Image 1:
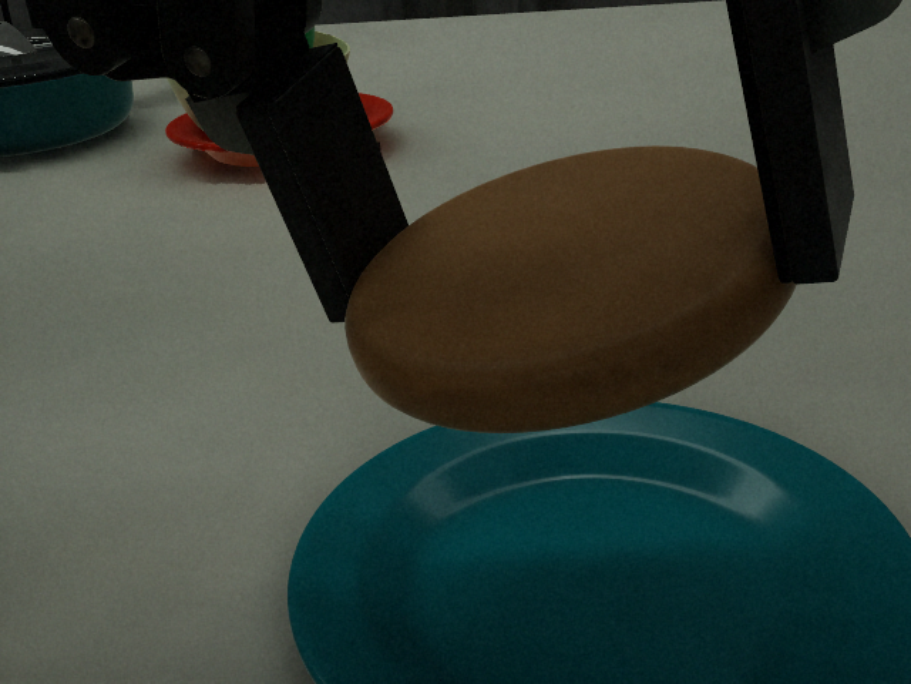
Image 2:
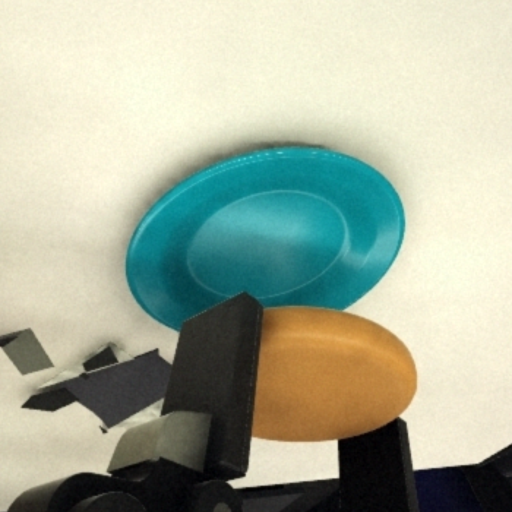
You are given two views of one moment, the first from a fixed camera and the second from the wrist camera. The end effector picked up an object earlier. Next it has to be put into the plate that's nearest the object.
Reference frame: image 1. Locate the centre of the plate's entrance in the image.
(594, 546)
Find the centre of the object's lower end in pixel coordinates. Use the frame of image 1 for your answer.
(572, 300)
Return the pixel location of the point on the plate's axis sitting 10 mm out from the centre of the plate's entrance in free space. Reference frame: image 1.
(594, 495)
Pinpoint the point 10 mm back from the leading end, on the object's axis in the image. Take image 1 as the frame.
(555, 242)
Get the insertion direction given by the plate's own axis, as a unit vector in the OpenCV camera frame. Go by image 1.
[0.06, 0.90, 0.44]
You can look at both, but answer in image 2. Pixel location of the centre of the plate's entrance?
(272, 263)
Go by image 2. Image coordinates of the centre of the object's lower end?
(298, 366)
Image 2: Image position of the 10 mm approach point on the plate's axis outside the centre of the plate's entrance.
(278, 285)
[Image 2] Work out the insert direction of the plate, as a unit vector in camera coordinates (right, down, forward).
[-0.23, -0.70, 0.68]
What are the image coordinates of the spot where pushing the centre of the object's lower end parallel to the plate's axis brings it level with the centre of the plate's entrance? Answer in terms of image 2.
(269, 257)
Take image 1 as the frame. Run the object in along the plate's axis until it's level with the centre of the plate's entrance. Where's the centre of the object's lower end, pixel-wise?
(574, 536)
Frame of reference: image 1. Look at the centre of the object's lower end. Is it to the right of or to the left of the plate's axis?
Left
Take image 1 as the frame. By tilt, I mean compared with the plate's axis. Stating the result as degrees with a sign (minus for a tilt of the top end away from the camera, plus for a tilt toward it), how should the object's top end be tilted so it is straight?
-7°
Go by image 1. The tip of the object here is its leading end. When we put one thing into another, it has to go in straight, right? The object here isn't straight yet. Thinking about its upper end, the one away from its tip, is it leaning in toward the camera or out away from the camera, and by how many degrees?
In toward the camera, 7 degrees.
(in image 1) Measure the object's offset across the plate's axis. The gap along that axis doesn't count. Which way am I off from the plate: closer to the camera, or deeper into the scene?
Deeper into the scene.
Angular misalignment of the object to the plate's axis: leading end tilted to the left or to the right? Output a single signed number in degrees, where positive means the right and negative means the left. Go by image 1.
13
